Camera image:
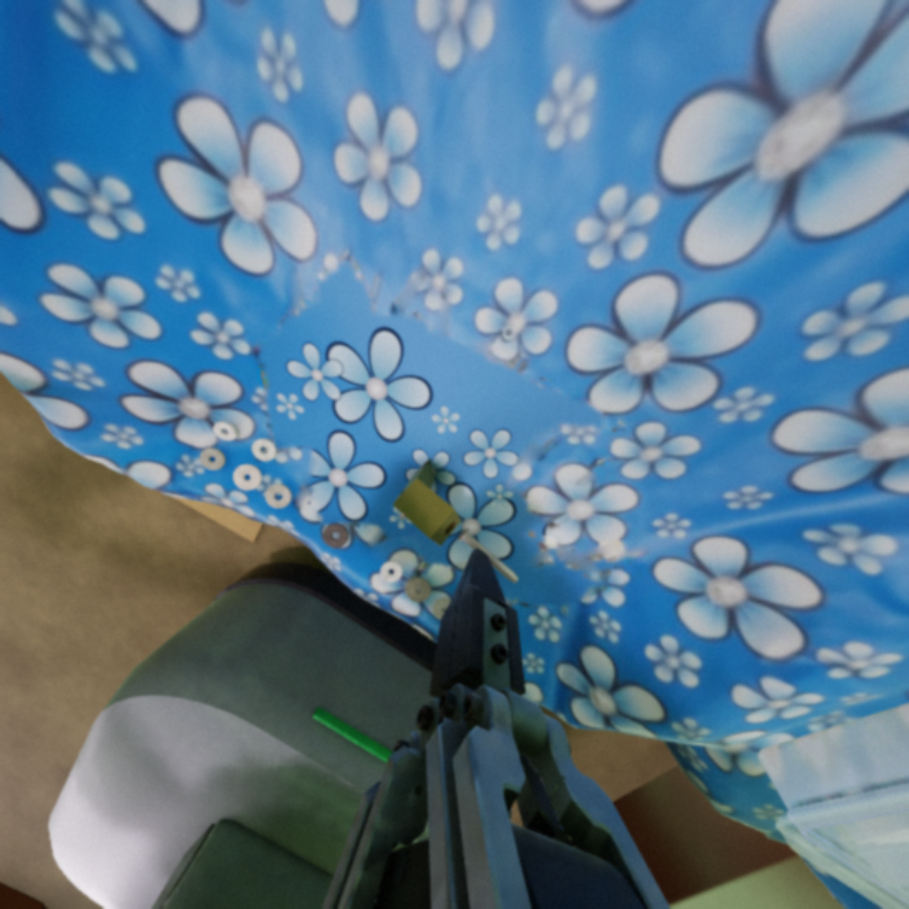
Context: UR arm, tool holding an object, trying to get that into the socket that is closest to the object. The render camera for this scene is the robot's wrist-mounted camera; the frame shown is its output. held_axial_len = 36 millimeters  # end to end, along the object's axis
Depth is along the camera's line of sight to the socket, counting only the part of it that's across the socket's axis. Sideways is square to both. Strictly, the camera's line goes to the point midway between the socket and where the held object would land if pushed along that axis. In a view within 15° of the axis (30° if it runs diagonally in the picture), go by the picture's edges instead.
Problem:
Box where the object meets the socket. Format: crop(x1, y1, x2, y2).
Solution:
crop(390, 480, 540, 630)
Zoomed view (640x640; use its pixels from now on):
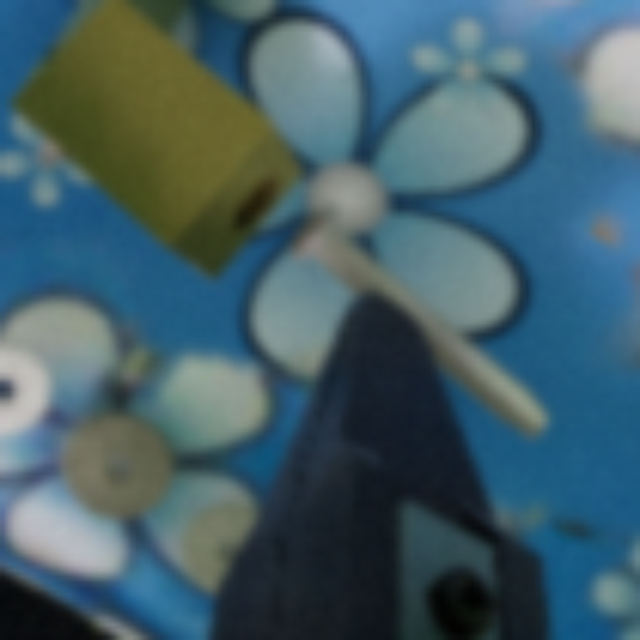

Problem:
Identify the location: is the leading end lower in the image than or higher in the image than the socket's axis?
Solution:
Higher

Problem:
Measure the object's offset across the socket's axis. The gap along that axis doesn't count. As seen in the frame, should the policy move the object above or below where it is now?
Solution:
Below

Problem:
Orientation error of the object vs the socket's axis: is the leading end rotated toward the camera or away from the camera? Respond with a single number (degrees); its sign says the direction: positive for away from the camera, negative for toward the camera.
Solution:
-16

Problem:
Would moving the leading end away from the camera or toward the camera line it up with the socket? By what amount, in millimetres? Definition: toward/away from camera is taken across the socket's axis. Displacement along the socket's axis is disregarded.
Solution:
Can't tell exactly from this view: somewhere between 6 mm toward and 6 mm away. I'd look again from closer, or from another side.

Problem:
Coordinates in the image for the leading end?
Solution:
[303, 224]

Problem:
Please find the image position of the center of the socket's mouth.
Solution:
[256, 202]

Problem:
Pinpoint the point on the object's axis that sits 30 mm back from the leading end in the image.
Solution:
[501, 393]

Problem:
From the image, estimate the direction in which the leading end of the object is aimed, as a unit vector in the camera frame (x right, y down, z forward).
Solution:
[-0.77, -0.62, 0.16]

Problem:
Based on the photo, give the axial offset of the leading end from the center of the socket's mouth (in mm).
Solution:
7 mm

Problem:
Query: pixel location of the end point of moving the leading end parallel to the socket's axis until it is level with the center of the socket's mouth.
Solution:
[259, 187]
